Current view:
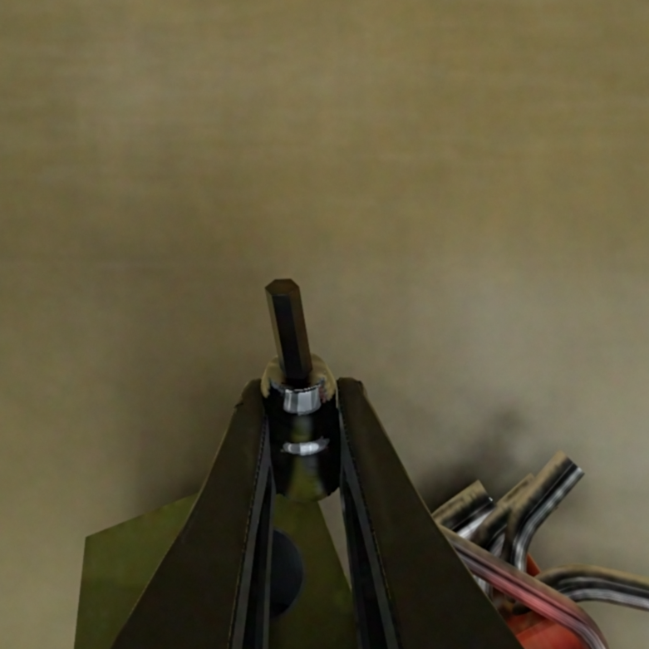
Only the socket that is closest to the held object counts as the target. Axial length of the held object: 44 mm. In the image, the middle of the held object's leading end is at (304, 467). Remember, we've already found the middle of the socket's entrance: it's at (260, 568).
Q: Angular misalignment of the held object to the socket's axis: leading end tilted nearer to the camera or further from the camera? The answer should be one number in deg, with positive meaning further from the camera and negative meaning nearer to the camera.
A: -1

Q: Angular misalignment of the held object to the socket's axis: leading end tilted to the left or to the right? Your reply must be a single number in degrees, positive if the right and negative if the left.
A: -1

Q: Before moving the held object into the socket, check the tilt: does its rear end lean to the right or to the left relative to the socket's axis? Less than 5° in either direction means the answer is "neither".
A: neither

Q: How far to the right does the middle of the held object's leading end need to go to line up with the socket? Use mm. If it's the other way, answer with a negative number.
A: -12.2

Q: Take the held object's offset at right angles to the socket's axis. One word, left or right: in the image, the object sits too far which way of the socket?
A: right

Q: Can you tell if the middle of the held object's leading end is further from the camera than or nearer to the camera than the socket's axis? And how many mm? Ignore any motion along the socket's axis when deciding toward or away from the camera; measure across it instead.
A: 4.8 mm further

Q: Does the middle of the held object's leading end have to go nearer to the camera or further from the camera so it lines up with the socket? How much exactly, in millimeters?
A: 4.8 mm nearer
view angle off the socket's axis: 29°
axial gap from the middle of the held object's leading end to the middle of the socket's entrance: 17.8 mm
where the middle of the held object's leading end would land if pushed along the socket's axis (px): (312, 526)
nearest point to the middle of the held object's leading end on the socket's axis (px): (248, 508)
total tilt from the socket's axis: 1°
